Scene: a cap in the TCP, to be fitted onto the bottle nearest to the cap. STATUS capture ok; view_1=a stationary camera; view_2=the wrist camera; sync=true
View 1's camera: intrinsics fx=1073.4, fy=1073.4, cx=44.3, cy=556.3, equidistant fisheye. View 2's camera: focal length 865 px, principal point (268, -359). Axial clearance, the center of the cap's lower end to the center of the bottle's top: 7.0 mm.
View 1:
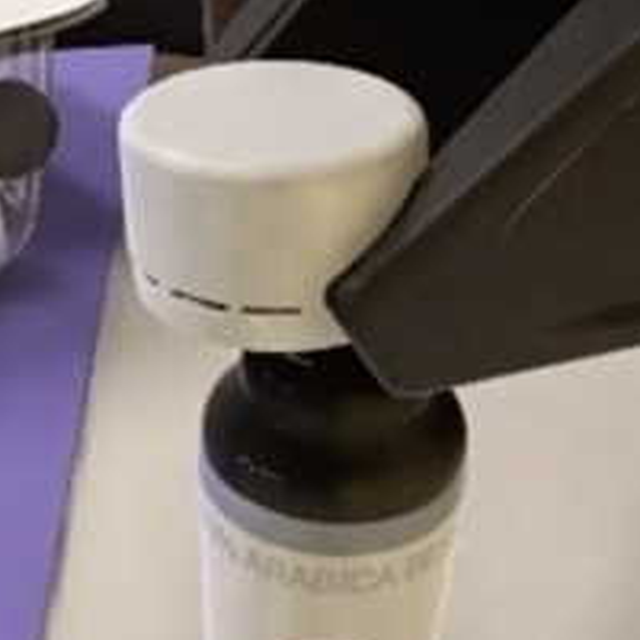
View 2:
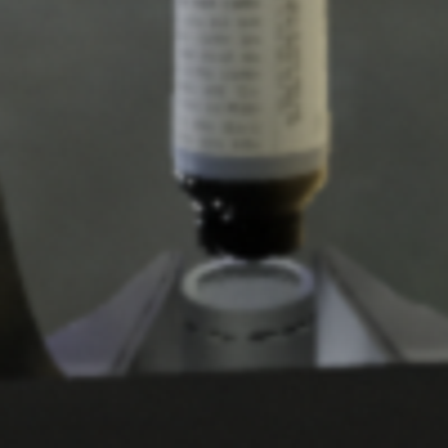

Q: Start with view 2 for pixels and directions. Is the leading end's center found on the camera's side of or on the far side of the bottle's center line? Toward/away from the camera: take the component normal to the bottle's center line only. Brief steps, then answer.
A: View 2: leading end at (248, 281), bottle at (251, 241)
View 1: leading end at (276, 274), bottle at (339, 328)
Let g be the gap along the axis, d the offset away from view 2's camera, and s the offset to the right in view 2
s ≈ -0.4 mm
In view 2 it looks 5.0 mm out along the axis: 0.96 g - 0.27 d = 5.0
In view 1 it looks -4.8 mm across the axis (right is positive): -0.71 d + 0.7 s = -4.8
Solving: g = 7.0 mm, d = 6.4 mm
So: far side

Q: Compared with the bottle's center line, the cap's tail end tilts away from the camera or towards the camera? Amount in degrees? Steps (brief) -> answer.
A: Leading end at (248, 281)
10 mm back along its center line: (249, 359)
If it were straight, that would be at (248, 359)
The difference has a component of 0.4 px away from the camera
At about 3.05 px/mm, that's 0.4 / 3.05 = 0.1 mm
Its tail end leans asin(0.1 / 10) = 1° that way, so its leading end points towards the camera
So: away, 1°
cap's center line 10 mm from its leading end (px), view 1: (273, 152)
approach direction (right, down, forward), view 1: [0.13, 0.72, 0.69]
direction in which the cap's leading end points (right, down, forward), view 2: [-0.01, -0.95, 0.31]
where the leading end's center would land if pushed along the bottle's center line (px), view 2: (248, 228)
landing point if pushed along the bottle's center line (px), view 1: (276, 353)

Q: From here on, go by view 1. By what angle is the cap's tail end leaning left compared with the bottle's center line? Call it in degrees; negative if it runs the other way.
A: 0
